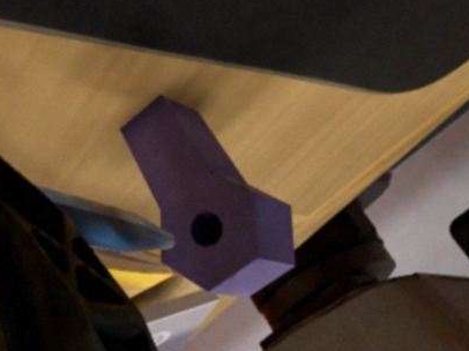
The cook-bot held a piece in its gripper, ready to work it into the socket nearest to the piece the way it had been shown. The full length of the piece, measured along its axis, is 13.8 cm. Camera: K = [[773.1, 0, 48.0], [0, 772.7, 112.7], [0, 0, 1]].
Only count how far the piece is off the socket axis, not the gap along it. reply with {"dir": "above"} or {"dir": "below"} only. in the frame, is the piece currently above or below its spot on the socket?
{"dir": "below"}
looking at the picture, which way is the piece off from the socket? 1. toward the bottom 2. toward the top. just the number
1
